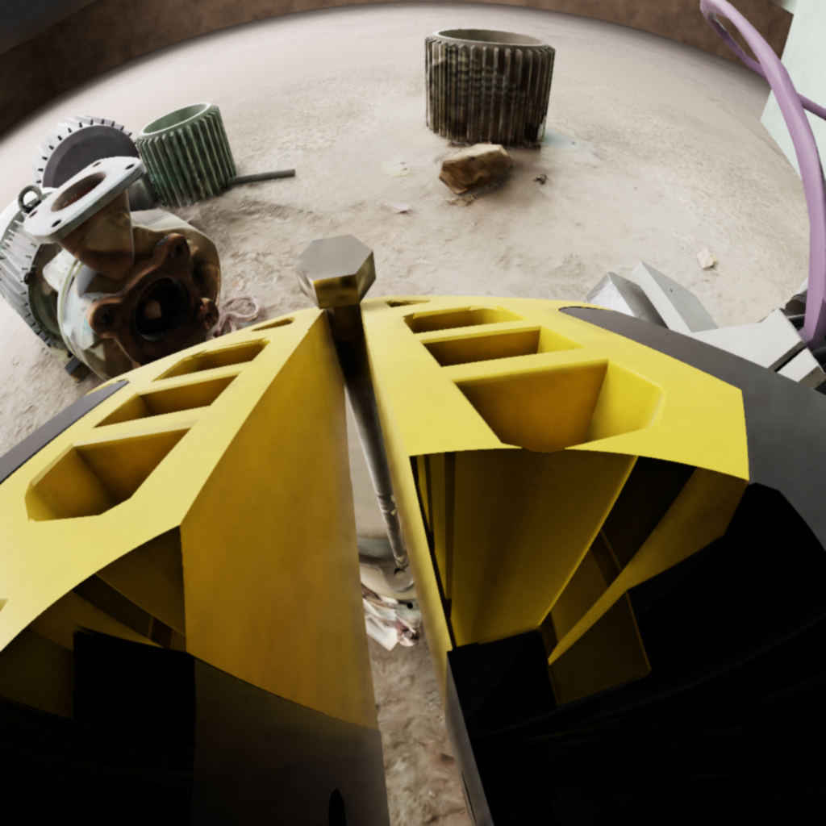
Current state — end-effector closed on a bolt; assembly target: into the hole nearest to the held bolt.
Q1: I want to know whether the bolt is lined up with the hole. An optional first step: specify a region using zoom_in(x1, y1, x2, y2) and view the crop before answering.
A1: zoom_in(370, 530, 470, 630)
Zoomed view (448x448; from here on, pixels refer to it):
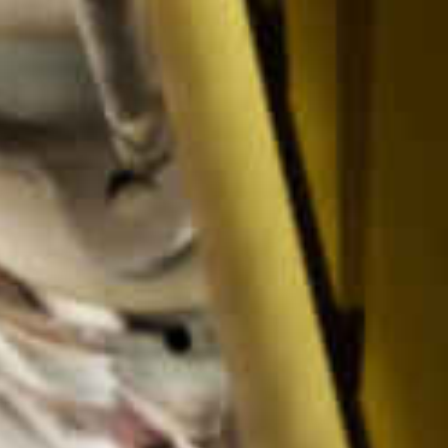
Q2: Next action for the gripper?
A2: Shift the bolt 2.2 mm left and 2.4 mm toward the bottom of the picture. Then guide it straight in.
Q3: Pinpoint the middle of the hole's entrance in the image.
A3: (131, 191)
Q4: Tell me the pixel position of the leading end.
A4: (145, 155)
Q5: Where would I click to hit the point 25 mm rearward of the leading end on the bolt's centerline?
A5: (132, 105)
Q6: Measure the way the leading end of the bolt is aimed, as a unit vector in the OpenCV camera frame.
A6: [0.03, 0.53, 0.85]
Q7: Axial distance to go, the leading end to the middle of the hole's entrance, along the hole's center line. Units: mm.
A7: Unclear when looking along the axis: probably 0 to 24 mm. A look from the side would settle it.
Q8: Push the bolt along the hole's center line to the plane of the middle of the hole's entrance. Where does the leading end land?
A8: (150, 172)
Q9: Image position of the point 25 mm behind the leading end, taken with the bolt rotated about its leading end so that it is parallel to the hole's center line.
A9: (133, 108)
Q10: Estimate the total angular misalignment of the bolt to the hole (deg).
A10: 1
